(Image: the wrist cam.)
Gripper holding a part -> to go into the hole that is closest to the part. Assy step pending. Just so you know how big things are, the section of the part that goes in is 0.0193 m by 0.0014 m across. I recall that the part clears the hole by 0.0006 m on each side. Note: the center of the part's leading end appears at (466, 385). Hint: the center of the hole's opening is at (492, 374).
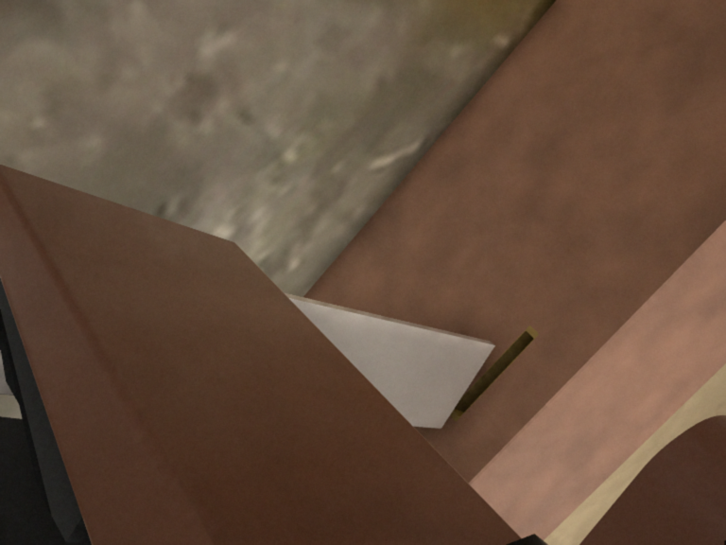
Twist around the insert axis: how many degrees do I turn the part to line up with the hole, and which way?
6°, clockwise
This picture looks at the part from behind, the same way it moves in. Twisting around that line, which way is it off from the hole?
Counterclockwise.
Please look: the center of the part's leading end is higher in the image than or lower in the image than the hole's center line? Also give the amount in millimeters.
Lower, 4.0 mm
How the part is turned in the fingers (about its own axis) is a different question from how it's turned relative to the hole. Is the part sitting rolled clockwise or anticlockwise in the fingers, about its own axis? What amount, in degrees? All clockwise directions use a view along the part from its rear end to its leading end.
Anticlockwise, 3°
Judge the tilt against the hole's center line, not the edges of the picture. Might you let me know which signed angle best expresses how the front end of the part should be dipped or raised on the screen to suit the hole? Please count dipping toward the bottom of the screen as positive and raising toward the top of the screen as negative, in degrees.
+8°
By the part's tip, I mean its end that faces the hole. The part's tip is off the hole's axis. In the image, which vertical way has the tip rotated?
Up
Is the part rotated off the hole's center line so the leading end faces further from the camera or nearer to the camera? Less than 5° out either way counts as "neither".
neither
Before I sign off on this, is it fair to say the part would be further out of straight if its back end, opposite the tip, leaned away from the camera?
No
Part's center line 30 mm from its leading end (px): (356, 365)
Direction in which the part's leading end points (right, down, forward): [0.65, 0.21, 0.73]
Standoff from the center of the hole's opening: 7.0 mm
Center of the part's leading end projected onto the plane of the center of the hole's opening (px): (486, 395)
